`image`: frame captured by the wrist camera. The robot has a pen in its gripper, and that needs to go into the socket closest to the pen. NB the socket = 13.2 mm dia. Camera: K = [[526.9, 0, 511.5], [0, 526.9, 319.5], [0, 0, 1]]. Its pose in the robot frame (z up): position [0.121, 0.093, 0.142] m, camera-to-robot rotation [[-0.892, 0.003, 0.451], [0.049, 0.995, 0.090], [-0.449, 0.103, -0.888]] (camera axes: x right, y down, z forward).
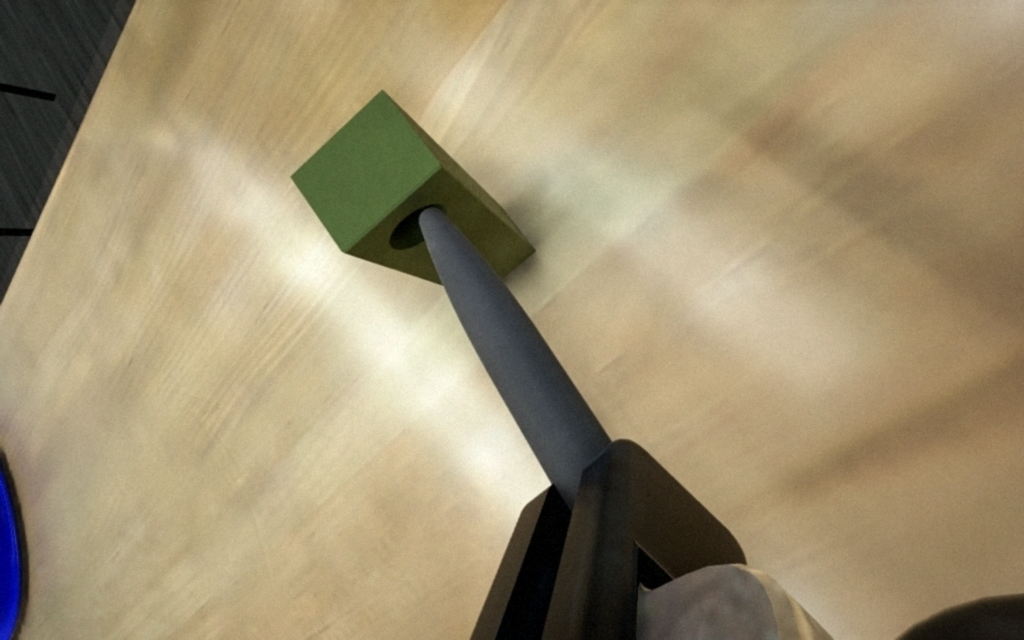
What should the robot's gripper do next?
Tilt the pen's back end 3° right and 16° farther from the camera, pivoting on its leading end. Move the pen 2.9 mm left and 7.4 mm farther from the camera. Then push it straight in.

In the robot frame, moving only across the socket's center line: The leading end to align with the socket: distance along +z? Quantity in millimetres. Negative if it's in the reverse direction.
-5.3

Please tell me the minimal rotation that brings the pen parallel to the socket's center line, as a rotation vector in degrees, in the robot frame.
[-12, -10, -4]

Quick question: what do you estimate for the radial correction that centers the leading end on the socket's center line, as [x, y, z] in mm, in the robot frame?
[4.6, 3.6, -5.3]

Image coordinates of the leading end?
(428, 214)

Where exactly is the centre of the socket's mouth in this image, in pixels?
(418, 227)

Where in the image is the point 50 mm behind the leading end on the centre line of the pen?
(579, 451)

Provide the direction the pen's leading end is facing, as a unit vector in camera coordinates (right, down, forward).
[-0.49, -0.74, 0.46]

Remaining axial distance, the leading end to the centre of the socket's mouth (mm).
2.7 mm

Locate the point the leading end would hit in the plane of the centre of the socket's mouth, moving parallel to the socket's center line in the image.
(420, 203)

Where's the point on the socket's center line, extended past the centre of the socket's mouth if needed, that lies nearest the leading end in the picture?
(426, 237)
